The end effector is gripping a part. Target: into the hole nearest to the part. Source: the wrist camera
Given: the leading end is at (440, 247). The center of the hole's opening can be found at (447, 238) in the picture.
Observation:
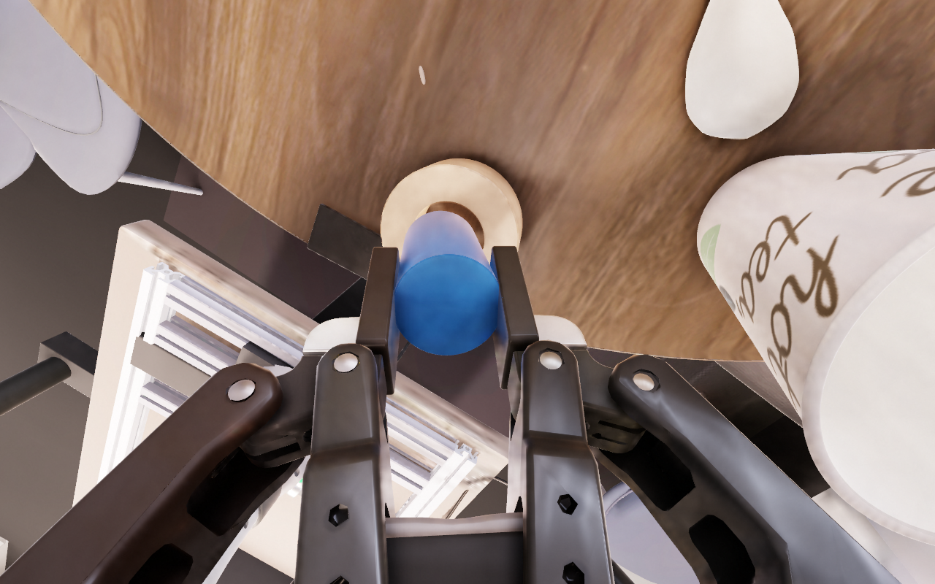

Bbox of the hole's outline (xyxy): [411, 201, 484, 273]
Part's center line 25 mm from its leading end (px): (443, 266)
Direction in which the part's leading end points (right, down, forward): [-0.10, -0.37, 0.92]
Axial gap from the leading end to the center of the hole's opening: 12.4 mm
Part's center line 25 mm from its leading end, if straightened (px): (423, 268)
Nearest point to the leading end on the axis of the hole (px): (440, 246)
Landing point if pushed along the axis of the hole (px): (447, 238)
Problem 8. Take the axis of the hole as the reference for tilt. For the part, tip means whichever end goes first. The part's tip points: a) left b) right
a
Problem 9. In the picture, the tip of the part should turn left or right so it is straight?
right
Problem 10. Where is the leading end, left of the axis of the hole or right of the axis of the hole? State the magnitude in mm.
0.0 mm
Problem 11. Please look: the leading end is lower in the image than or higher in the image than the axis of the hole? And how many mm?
0.1 mm lower
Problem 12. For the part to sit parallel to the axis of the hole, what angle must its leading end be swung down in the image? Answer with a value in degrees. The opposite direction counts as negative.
-1.4
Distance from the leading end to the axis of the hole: 0.2 mm
